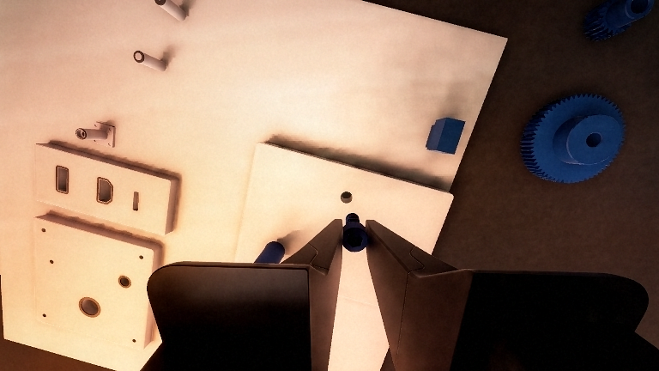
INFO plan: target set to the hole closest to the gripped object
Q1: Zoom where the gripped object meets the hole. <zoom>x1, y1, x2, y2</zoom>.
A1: <zoom>300, 170, 400, 270</zoom>
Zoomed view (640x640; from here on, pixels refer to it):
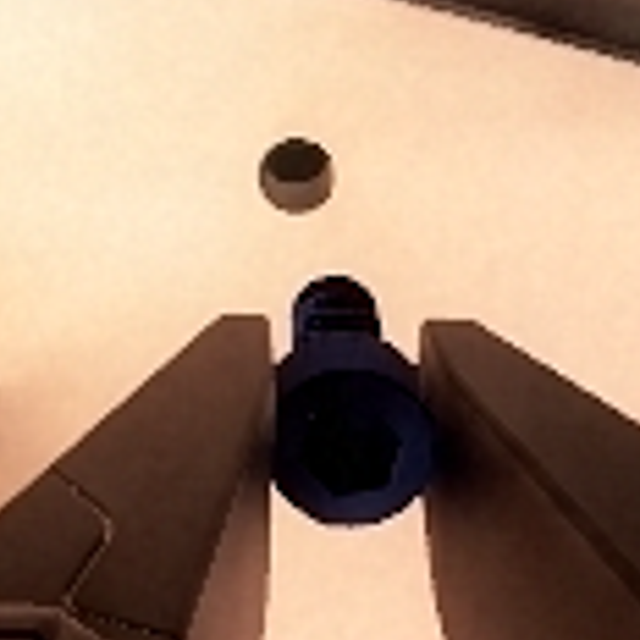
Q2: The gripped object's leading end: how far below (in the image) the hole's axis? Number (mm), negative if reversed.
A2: 4.5
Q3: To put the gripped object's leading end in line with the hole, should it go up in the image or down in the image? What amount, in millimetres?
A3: Up, 4.5 mm
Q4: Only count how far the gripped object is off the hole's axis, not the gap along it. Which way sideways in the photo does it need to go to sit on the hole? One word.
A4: left
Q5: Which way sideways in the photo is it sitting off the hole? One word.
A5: right
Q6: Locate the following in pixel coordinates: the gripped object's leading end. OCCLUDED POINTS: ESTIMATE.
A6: (334, 314)
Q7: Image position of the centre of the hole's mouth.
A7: (296, 176)
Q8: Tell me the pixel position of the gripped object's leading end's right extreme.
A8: (378, 315)
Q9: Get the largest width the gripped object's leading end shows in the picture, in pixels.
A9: 88 px
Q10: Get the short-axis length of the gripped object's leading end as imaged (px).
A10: 83 px
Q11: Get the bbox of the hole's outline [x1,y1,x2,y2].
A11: [258, 138, 334, 212]
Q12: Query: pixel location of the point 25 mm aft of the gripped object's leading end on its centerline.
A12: (347, 430)
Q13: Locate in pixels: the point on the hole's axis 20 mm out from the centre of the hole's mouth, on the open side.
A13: (299, 223)
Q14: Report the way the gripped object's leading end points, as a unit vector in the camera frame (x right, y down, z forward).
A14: [0.06, -0.19, 0.98]
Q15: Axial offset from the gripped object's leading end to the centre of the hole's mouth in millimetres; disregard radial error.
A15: Hard to tell from nearly end-on: about 32 to 49 mm. A look from the side would settle it.
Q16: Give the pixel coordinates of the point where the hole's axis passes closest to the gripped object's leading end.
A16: (302, 267)
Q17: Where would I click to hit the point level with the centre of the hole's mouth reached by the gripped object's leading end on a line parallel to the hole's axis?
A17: (321, 214)
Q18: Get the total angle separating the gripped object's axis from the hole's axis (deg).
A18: 0 degrees
